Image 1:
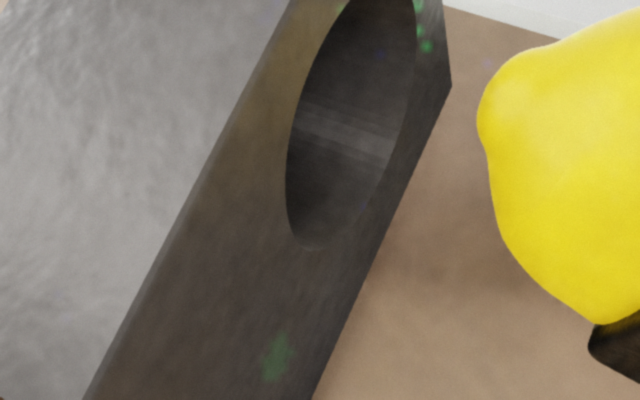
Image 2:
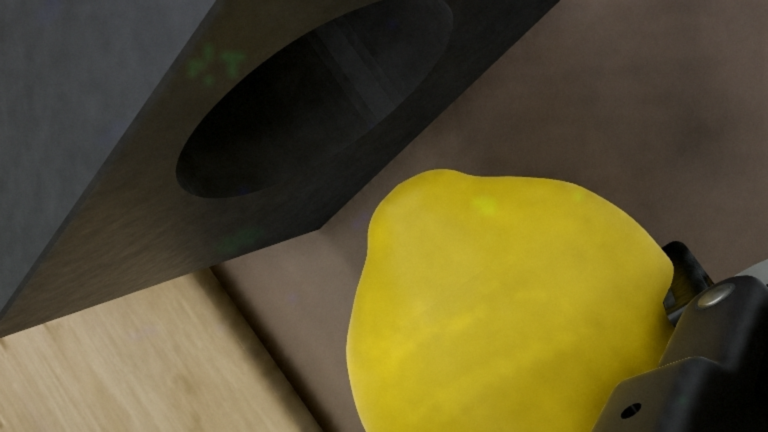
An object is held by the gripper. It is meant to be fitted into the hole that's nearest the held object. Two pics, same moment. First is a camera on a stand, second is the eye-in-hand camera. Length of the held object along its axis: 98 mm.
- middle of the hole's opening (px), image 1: (359, 124)
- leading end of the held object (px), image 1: (486, 85)
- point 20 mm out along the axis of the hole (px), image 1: (438, 150)
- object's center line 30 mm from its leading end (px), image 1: (624, 157)
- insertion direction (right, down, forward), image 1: [-0.86, -0.34, 0.37]
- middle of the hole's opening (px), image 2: (321, 108)
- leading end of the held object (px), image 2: (399, 183)
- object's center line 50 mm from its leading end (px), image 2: (553, 406)
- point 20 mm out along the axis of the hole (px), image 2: (374, 184)
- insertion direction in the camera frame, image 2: [-0.56, -0.81, 0.18]
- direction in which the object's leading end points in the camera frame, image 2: [-0.57, -0.82, -0.06]
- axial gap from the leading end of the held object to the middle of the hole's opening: 26.4 mm
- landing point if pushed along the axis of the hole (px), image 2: (319, 71)
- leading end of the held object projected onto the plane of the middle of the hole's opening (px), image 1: (371, 52)

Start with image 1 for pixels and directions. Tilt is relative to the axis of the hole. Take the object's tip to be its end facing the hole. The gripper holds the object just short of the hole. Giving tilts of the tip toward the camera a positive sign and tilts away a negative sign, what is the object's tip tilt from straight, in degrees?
+8°

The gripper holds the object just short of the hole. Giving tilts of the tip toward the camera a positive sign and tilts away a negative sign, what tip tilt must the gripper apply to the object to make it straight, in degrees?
-8°

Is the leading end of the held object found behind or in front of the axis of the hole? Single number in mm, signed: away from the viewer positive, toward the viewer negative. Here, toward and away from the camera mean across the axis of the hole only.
-6.3
